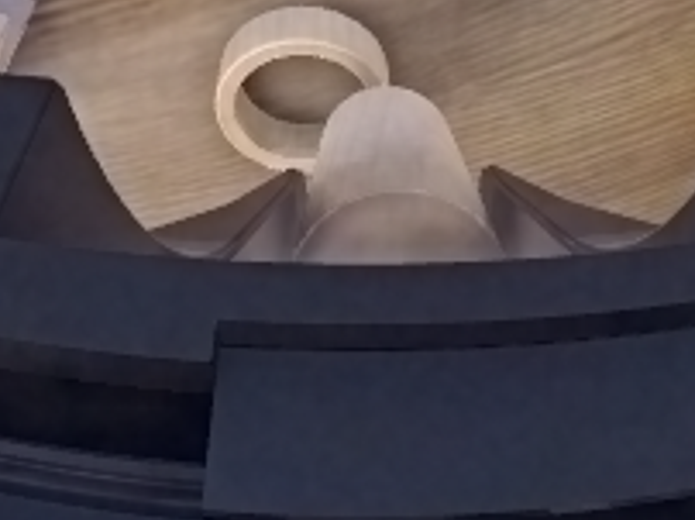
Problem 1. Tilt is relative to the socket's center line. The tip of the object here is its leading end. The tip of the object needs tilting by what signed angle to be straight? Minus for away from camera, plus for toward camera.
+28°

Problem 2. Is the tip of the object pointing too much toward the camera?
No

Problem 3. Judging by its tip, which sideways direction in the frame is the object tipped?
Right

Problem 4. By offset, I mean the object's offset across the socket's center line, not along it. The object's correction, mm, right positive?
-19.2 mm

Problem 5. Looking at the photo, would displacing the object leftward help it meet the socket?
Yes
